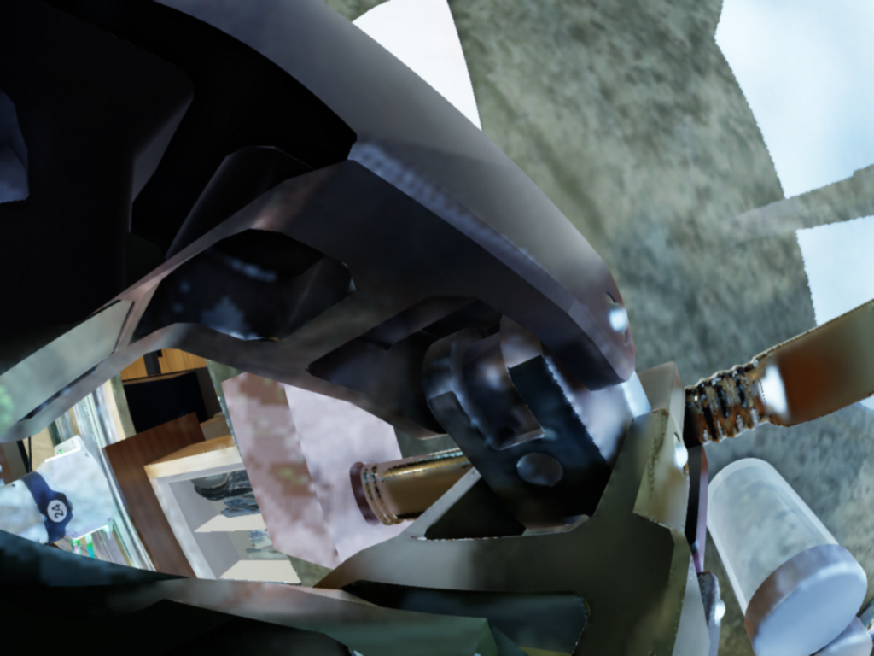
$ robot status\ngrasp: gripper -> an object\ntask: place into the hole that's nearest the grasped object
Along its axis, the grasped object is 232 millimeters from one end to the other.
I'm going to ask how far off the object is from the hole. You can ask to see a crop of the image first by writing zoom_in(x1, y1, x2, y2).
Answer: zoom_in(330, 410, 470, 550)
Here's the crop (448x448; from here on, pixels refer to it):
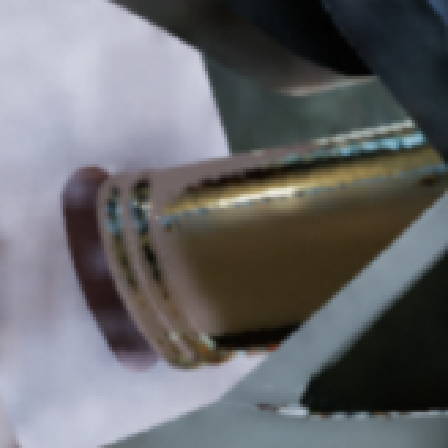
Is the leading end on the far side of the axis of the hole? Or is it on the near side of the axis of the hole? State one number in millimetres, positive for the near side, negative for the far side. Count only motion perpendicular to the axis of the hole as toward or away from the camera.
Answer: 0.3
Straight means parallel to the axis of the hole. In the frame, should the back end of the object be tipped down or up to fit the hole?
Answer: down
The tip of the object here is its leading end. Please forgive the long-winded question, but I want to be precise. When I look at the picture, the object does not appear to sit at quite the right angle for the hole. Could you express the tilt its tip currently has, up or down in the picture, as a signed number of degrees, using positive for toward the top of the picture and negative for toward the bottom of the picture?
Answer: -8.2°
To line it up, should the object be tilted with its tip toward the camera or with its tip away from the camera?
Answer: Tilt it 3.0° with its tip away from the camera.
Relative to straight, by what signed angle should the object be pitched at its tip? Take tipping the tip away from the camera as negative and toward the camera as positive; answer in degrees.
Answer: -3.0°
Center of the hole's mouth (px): [116, 270]
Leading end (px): [136, 275]
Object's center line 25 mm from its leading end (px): [331, 241]
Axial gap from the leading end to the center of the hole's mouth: 3.4 mm
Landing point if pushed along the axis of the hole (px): [114, 274]
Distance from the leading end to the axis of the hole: 0.5 mm
